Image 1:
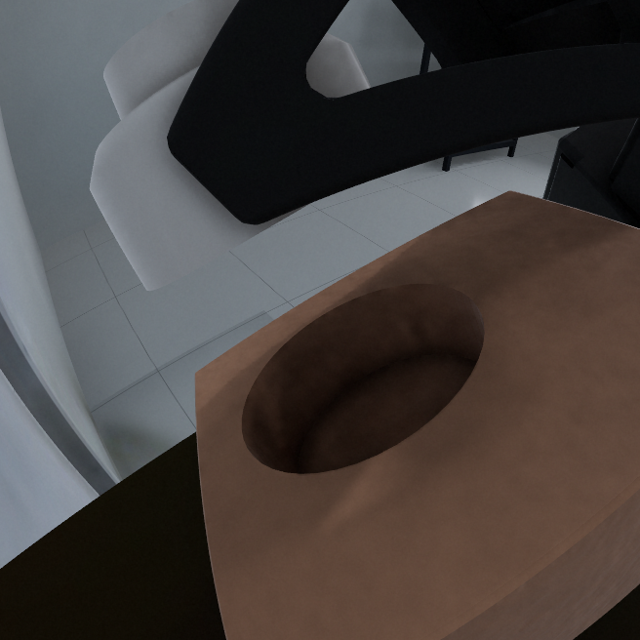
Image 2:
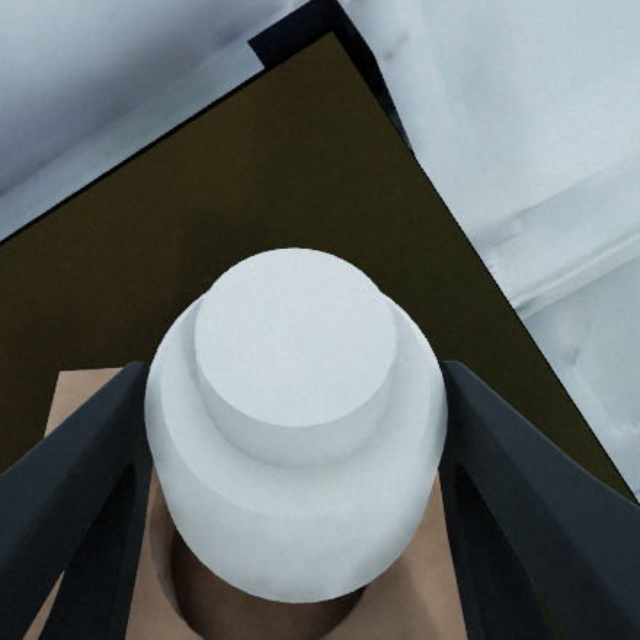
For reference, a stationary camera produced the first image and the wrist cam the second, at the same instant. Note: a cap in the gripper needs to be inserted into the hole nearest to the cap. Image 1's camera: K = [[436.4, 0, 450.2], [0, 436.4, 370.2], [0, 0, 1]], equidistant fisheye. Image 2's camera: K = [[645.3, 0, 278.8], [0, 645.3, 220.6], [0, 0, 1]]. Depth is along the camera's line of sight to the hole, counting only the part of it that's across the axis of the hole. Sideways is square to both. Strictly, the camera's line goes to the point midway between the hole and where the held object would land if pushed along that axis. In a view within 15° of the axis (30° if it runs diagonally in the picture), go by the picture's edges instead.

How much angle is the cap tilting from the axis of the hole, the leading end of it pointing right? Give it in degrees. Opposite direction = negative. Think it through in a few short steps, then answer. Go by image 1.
Leading end at (266, 206)
30 mm back along its center line: (189, 51)
If it were straight, that would be at (189, 48)
The difference has a component of 1.2 px left
At about 6.59 px/mm, that's 1.2 / 6.59 = 0.2 mm
Its back end leans asin(0.2 / 30) = 0° that way
Final answer: 0
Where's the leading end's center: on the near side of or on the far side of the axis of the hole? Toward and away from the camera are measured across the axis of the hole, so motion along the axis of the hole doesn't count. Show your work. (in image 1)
Image 1: leading end at (266, 206), hole at (353, 362)
Image 2: leading end at (295, 442), hole at (264, 511)
Let g be the gap along the axis, d the offset away from image 1's camera, and s the offset to the right in image 1
s ≈ -0.2 mm
In image 1 it looks 29.8 mm out along the axis: 0.83 g + 0.55 d = 29.8
In image 2 it looks 7.8 mm across the axis (right is positive): 0.96 d - 0.3 s = 7.8
Solving: g = 30.6 mm, d = 8.1 mm
Final answer: Far side
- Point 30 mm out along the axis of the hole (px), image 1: (272, 216)
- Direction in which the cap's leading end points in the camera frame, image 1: [0.32, 0.73, 0.60]
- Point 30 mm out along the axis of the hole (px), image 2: (246, 446)
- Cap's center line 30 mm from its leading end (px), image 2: (293, 341)
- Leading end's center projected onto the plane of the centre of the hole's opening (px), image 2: (304, 509)
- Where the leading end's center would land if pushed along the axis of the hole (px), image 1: (341, 343)
